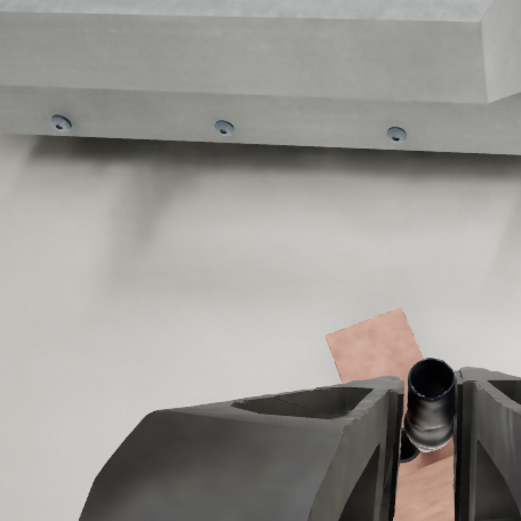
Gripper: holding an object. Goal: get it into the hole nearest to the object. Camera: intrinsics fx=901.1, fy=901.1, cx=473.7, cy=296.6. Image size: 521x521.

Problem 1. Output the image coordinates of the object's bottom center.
[425, 445]
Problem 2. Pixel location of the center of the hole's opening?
[402, 445]
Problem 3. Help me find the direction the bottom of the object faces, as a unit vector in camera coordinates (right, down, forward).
[-0.06, 0.40, 0.91]
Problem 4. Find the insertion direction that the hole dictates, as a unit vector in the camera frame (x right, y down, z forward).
[0.08, 0.57, 0.82]
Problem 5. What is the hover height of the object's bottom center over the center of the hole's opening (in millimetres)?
1
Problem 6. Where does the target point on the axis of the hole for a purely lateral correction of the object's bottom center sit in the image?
[402, 443]
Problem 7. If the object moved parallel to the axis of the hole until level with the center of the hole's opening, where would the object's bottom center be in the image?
[426, 446]
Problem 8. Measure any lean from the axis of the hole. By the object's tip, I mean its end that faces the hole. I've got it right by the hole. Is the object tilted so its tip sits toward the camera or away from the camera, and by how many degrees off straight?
Tip away from the camera, 13.0°
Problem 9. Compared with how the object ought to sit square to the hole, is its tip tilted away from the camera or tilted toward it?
Away from the camera
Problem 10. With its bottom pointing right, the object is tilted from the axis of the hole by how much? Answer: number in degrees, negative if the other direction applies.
-4.0
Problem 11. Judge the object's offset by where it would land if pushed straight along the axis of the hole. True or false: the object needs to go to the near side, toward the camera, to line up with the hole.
False
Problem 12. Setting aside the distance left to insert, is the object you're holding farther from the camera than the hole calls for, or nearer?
Nearer
